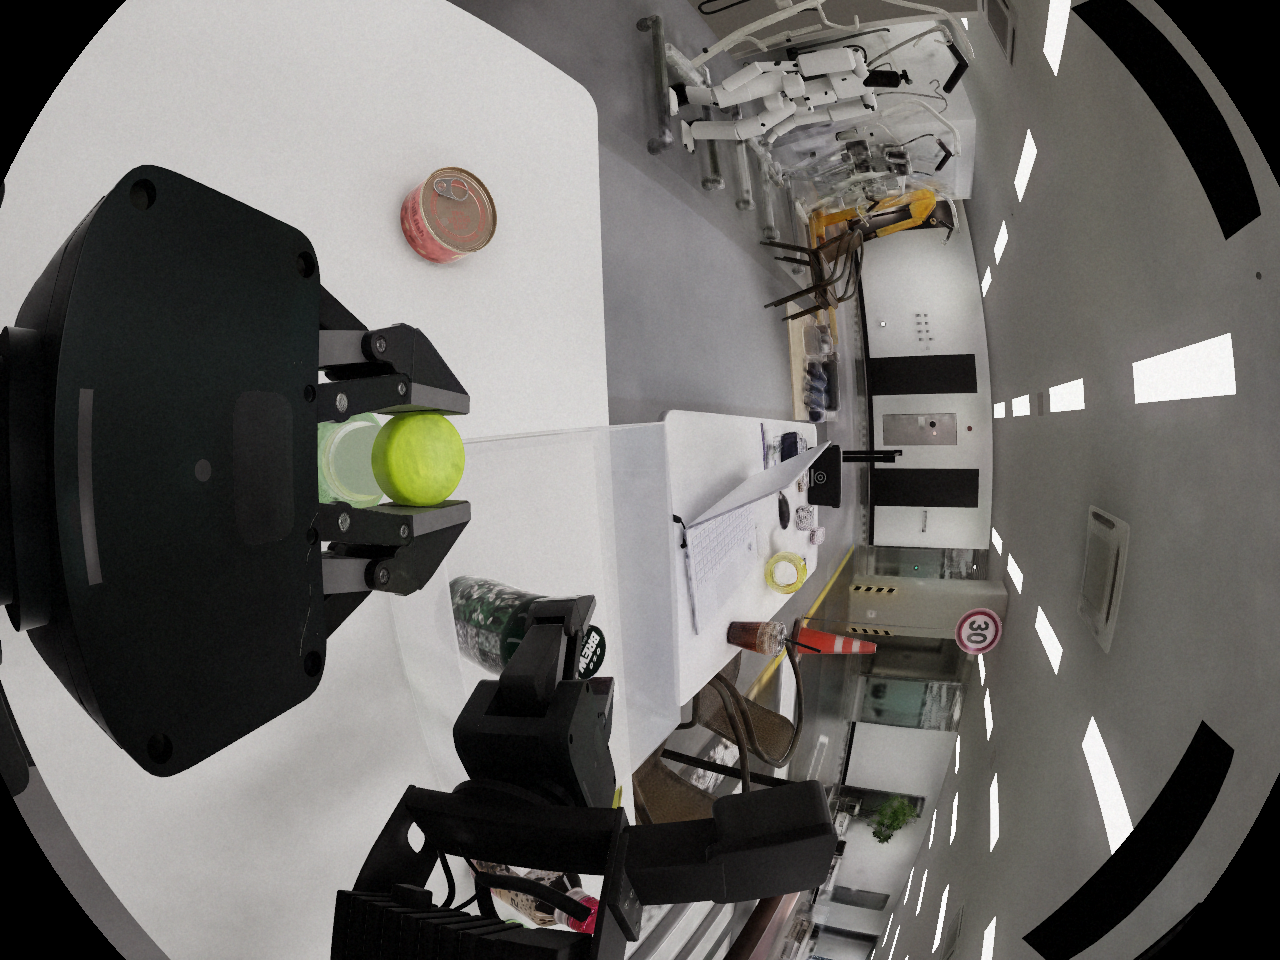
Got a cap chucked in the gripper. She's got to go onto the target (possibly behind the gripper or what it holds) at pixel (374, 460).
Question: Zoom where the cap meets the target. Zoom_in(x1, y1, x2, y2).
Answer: zoom_in(340, 360, 520, 540)
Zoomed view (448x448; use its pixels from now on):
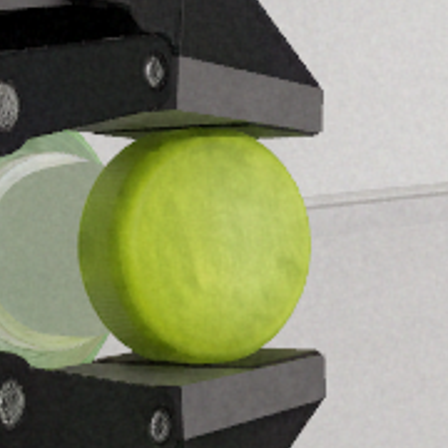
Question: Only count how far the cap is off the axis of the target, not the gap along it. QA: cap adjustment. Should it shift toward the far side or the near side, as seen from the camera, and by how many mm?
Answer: Near side, 2 mm
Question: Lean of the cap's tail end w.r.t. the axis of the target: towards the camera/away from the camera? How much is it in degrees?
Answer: Towards, 2 degrees
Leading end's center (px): x=179, y=246
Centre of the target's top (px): x=85, y=249
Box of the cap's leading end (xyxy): [76, 130, 273, 363]
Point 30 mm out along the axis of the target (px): x=184, y=244
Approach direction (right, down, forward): [-0.84, -0.01, 0.54]
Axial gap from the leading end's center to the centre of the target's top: 25 mm
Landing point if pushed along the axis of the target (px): x=97, y=250
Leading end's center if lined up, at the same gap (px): x=166, y=245
